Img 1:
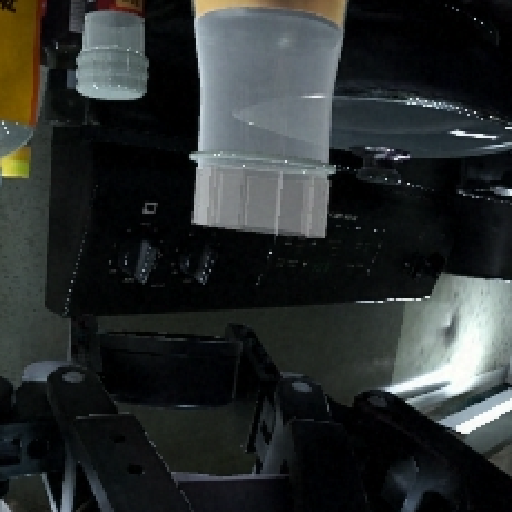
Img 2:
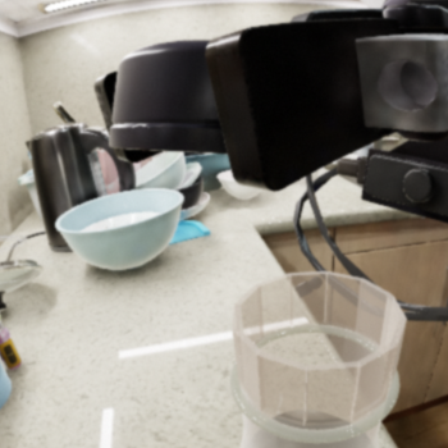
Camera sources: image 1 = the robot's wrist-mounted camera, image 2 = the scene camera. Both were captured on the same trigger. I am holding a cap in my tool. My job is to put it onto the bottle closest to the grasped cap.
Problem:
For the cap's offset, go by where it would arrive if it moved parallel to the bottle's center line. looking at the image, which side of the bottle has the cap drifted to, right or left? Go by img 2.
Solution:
left
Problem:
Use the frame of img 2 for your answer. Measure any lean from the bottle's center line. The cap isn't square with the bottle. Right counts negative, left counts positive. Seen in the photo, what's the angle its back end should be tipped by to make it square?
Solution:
9°
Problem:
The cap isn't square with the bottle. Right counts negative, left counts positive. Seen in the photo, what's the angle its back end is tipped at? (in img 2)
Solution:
-9°
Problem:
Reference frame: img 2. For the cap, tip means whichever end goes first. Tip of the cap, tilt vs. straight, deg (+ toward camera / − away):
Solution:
7°
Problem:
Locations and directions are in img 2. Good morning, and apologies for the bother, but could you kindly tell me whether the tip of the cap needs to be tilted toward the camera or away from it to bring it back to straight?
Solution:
Away
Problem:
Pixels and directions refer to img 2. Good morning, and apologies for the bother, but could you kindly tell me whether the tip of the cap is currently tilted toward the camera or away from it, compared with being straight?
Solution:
Toward
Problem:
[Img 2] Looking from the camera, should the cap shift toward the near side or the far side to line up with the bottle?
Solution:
Near side
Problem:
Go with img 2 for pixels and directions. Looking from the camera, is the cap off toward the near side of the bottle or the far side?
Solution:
Far side
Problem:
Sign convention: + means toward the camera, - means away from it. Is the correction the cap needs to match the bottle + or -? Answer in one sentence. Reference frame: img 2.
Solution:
The correction is +.
